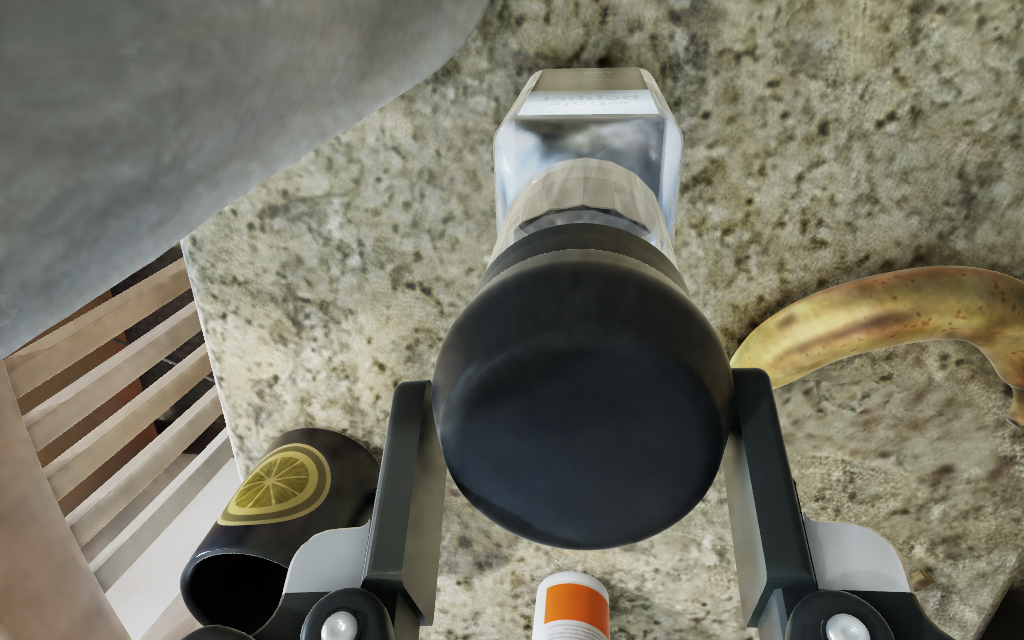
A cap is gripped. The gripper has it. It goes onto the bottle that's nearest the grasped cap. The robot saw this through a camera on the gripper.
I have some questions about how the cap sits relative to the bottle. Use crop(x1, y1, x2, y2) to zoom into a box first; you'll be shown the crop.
crop(360, 100, 810, 550)
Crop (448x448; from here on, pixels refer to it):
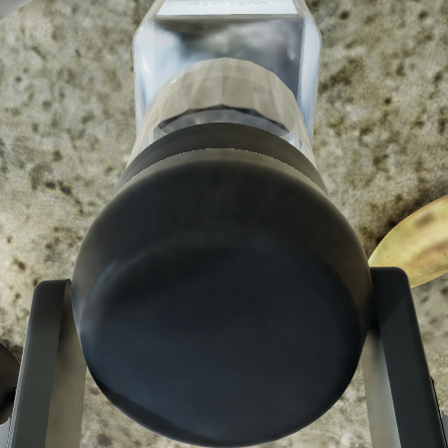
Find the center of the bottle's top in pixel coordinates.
(219, 201)
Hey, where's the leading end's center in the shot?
(219, 227)
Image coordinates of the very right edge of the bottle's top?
(317, 205)
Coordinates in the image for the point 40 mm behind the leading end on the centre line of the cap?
(217, 344)
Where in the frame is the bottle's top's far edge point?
(215, 281)
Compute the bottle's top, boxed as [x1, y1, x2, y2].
[124, 109, 316, 281]
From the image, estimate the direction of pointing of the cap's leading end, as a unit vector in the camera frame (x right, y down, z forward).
[0.10, -0.46, 0.88]
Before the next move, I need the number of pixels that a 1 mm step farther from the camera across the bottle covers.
4.0
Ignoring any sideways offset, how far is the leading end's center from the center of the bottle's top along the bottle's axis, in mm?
6.6 mm
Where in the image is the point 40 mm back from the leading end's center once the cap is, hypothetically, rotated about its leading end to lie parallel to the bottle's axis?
(213, 347)
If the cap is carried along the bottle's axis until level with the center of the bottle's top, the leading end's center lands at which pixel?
(219, 212)
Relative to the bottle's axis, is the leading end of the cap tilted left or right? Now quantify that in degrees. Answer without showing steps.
left, 1°
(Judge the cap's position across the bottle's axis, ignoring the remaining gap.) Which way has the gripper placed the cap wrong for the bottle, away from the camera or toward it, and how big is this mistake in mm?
Away from the camera, 2.9 mm.
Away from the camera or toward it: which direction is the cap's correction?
Toward the camera.
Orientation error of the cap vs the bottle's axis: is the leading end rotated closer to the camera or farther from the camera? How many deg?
farther, 1°
